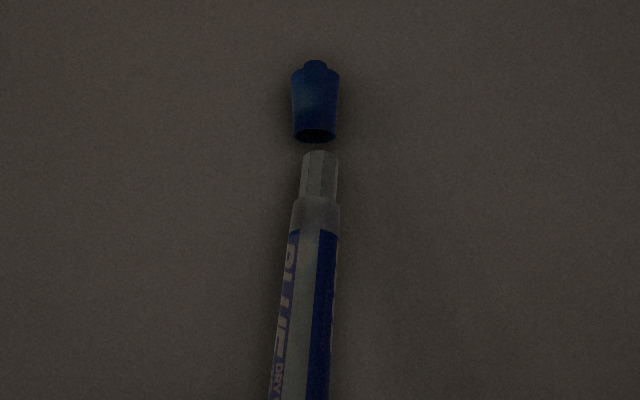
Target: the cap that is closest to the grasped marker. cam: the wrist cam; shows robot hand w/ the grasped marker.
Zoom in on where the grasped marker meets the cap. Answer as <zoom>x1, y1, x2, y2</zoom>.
<zoom>180, 80, 390, 290</zoom>
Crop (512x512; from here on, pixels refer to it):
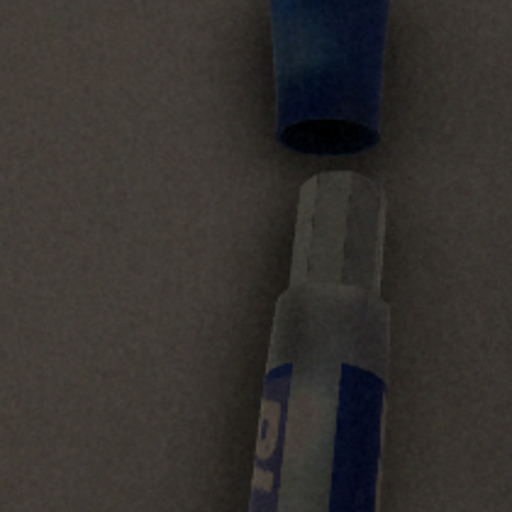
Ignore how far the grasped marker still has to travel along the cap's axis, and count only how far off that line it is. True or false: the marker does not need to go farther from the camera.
False
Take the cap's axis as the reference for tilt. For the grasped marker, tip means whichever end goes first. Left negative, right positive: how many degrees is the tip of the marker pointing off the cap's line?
4°
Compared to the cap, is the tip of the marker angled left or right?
Right.
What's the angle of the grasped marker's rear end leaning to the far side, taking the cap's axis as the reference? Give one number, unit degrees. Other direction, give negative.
-12
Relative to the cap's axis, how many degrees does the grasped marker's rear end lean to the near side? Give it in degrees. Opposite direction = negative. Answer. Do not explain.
+12
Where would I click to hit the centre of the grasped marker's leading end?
(344, 193)
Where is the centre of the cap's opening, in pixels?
(328, 137)
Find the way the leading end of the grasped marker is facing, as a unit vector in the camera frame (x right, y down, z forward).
[0.08, -0.89, 0.45]
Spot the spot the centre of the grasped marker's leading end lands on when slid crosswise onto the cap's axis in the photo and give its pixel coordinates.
(327, 199)
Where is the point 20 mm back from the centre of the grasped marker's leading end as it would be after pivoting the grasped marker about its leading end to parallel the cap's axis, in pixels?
(342, 325)
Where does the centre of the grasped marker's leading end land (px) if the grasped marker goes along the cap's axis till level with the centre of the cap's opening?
(344, 131)
